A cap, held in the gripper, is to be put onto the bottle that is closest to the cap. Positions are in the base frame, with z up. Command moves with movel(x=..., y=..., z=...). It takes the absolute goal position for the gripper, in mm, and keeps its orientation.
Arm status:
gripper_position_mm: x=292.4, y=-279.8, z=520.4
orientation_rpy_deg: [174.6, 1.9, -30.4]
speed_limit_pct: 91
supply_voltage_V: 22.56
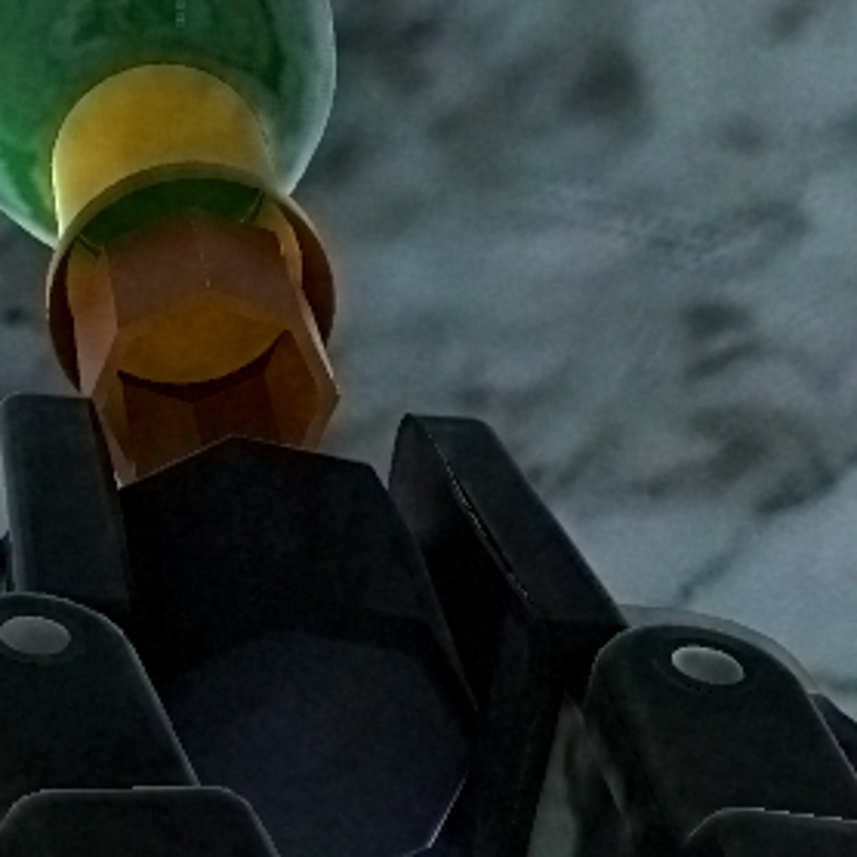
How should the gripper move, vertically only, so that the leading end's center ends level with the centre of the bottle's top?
movel(x=292.4, y=-279.8, z=492.1)

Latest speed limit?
91%

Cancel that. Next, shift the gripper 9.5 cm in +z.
movel(x=292.4, y=-279.8, z=615.4)
